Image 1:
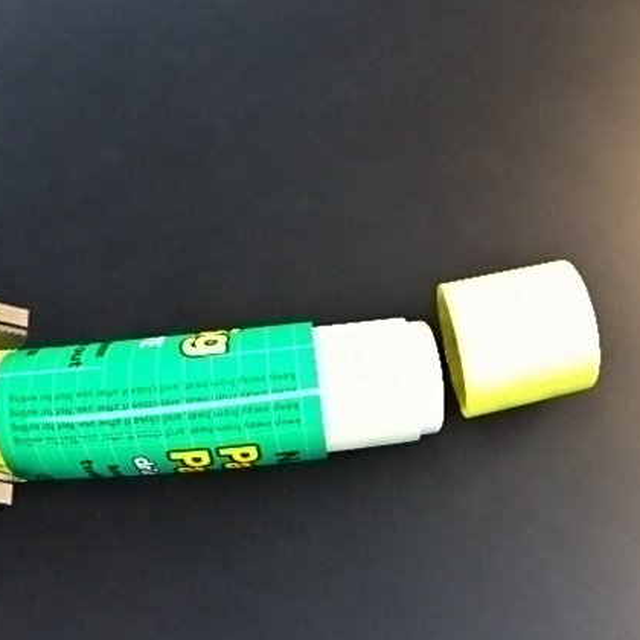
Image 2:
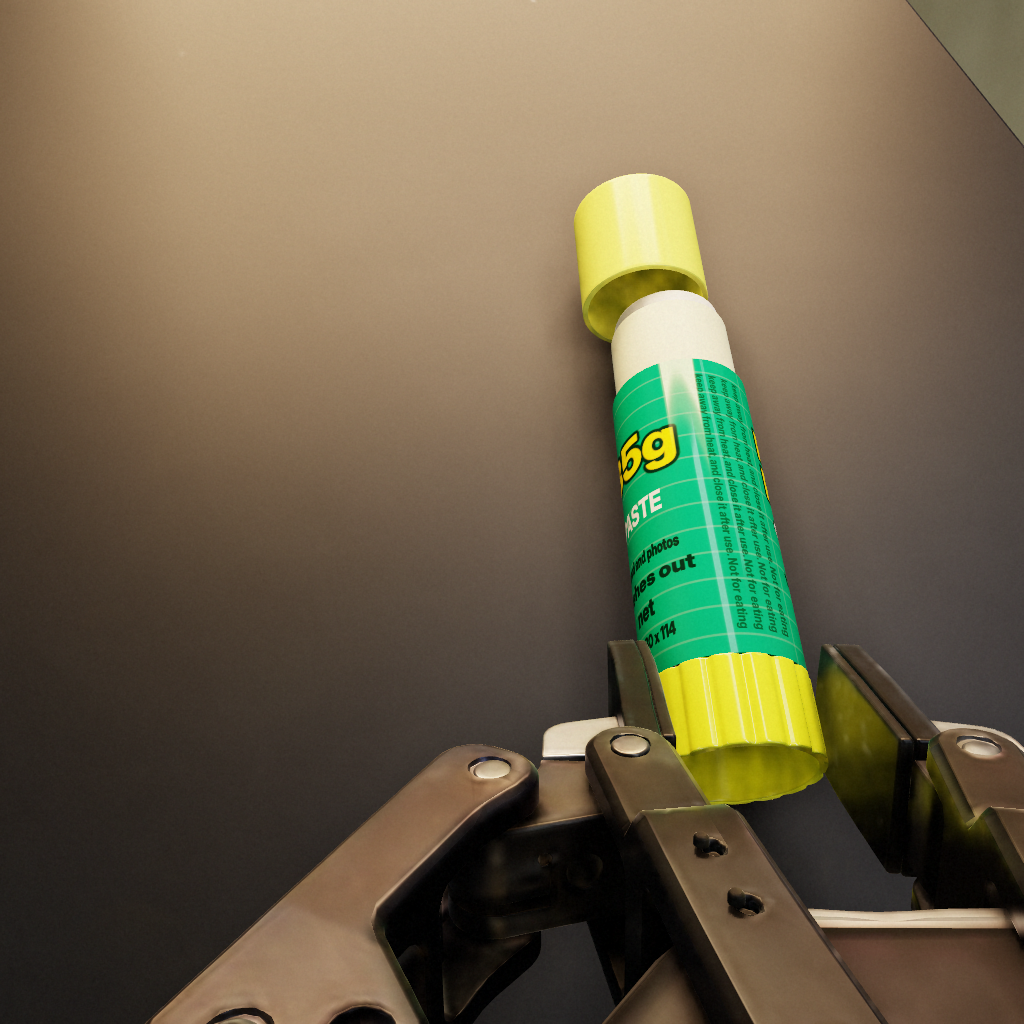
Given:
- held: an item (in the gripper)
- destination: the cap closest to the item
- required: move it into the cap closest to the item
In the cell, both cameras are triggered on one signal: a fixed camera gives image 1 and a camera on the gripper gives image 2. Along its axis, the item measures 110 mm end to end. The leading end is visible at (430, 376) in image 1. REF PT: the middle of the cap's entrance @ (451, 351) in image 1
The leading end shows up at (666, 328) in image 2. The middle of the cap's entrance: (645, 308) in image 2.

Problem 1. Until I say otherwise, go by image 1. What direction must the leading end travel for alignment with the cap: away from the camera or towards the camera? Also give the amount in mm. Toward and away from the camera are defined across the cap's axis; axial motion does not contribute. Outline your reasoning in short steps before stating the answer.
Image 1: leading end at (430, 376), cap at (451, 351)
Image 2: leading end at (666, 328), cap at (645, 308)
Let g be the gap along the axis, d the offset away from image 1's camera, and s the offset downward in image 1
s ≈ 4.4 mm
In image 1 it looks 5.7 mm out along the axis: 0.99 g + 0.11 d = 5.7
In image 2 it looks 4.1 mm across the axis (right is positive): -0.52 d + 0.86 s = 4.1
Solving: g = 5.8 mm, d = -0.6 mm
Final answer: 0.6 mm away
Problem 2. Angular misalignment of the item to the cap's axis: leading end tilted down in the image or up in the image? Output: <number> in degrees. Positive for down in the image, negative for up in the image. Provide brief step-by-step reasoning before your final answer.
Leading end at (430, 376)
50 mm back along its center line: (202, 401)
If it were straight, that would be at (211, 417)
The difference has a component of 17.4 px up in the image
At about 4.51 px/mm, that's 17.4 / 4.51 = 3.9 mm
Its rear end leans asin(3.9 / 50) = 4° that way, so its leading end points down in the image
Final answer: 4
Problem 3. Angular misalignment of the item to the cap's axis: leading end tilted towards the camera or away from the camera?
Away
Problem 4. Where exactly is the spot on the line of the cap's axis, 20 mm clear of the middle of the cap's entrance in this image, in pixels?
(363, 369)
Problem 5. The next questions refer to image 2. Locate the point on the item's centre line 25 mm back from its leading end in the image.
(678, 406)
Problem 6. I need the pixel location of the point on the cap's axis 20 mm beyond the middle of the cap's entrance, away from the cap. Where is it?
(655, 376)
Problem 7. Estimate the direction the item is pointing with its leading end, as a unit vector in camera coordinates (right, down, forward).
[-0.02, -0.81, 0.58]
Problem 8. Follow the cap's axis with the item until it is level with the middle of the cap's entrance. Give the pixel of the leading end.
(662, 309)
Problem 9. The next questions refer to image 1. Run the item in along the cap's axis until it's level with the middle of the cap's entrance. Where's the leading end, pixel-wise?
(456, 371)
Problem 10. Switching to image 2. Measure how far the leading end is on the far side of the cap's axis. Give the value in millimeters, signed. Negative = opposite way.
1.7
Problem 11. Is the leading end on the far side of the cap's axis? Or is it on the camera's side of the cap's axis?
Far side
